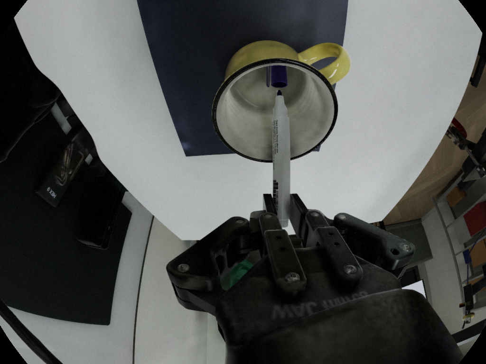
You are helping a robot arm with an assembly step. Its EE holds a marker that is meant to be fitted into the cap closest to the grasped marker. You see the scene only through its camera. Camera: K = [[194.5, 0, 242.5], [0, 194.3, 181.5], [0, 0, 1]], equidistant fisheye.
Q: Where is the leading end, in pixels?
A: x=279, y=90
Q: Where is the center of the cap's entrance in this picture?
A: x=279, y=84
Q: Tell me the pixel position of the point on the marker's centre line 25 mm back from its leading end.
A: x=280, y=114
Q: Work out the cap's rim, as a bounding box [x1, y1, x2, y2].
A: [272, 82, 286, 87]
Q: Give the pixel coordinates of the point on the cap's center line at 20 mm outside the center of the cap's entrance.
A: x=280, y=104
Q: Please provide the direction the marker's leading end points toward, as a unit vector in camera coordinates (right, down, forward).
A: [0.01, -1.00, 0.02]
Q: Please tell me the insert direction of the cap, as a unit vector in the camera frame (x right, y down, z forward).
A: [0.01, -1.00, -0.09]
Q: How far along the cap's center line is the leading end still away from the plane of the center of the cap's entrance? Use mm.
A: 4.5 mm
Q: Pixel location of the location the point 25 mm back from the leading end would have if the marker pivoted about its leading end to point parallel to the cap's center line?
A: x=279, y=115
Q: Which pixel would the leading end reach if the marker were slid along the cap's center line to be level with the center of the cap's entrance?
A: x=279, y=85
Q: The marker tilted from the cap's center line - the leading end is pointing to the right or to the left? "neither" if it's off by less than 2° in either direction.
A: neither
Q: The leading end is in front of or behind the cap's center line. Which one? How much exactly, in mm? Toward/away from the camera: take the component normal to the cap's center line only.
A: Hard to tell from this view: somewhere between 5.0 mm in front and 5.0 mm behind. A closer look or another angle would help.
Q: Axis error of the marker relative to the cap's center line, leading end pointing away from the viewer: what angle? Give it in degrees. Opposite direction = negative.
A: 6
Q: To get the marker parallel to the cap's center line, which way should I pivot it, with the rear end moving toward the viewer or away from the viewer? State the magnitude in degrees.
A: 6° away
